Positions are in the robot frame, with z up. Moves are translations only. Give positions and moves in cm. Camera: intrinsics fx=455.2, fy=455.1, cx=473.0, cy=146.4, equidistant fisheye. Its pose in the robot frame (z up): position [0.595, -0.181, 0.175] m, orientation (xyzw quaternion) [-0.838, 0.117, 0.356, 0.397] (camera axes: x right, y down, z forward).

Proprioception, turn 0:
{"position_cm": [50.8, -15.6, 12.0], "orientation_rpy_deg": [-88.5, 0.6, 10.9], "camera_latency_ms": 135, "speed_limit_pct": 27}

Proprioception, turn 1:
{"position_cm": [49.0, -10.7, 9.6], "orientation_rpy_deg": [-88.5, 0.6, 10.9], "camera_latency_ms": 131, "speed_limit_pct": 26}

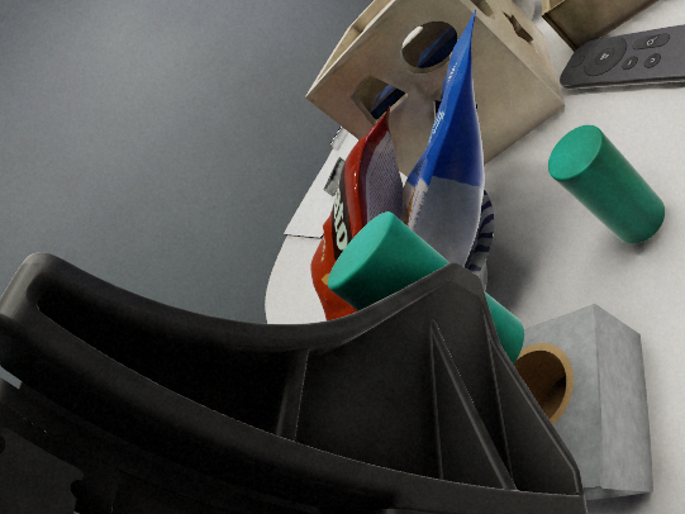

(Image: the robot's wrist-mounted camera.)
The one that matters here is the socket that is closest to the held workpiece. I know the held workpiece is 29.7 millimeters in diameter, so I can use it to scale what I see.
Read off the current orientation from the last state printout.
[-88.5, 0.6, 10.9]

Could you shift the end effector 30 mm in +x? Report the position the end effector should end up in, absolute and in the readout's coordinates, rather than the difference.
[52.0, -10.7, 9.6]

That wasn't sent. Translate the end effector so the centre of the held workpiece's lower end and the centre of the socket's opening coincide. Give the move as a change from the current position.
[-0.4, -0.6, -2.7]
